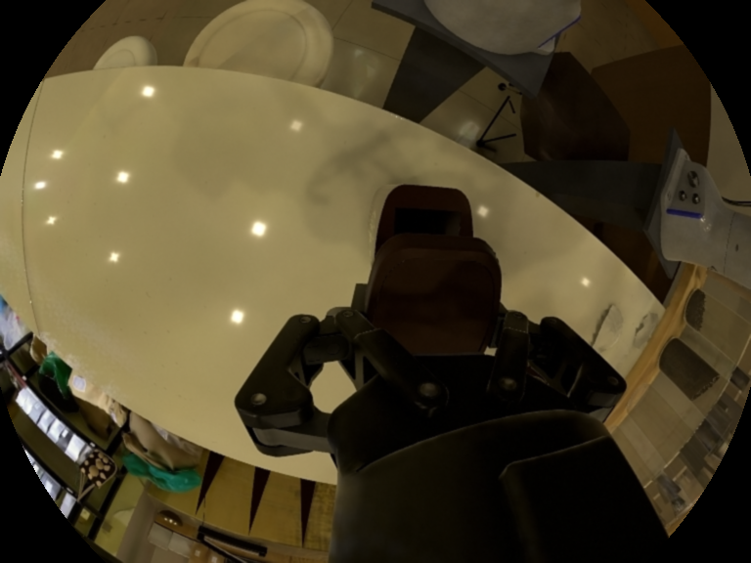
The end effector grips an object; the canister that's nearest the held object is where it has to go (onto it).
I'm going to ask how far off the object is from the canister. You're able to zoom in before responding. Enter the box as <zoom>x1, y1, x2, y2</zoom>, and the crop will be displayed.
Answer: <zoom>170, 110, 570, 510</zoom>
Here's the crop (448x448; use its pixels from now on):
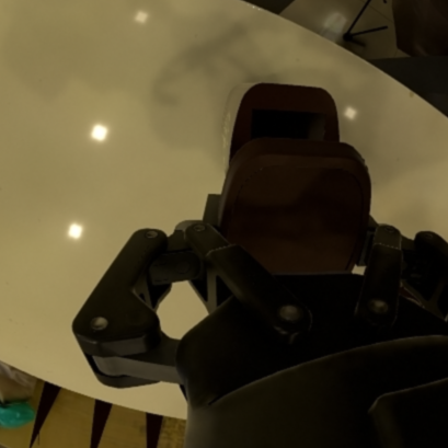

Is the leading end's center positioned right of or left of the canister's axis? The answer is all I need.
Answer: Left

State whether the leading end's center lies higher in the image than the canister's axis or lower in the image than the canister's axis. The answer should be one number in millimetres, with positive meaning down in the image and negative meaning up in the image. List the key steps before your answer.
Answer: Leading end at (289, 234), canister at (285, 166)
Gap along the axis ≈ 35.0 mm
Pushed straight on, it lands at (274, 206)
Its miss has a component of 39.9 px down in the image
Scale that way ≈ 1.64 px/mm
Offset = 39.9 / 1.64 = 24.3 mm
Answer: 24.3

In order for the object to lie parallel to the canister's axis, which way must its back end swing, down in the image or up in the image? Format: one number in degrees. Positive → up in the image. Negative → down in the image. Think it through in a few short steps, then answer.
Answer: Leading end at (289, 234)
10 mm back along its center line: (292, 247)
If it were straight, that would be at (295, 244)
The difference has a component of 3.2 px down in the image
At about 1.88 px/mm, that's 3.2 / 1.88 = 1.7 mm
Its back end leans asin(1.7 / 10) = 10° that way, so its leading end points up in the image
Answer: 10

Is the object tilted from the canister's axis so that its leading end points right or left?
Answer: Right

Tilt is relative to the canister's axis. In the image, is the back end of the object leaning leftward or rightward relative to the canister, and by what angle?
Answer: Leftward, 5°

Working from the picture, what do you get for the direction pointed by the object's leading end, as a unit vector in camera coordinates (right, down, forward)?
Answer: [0.02, -0.50, 0.87]
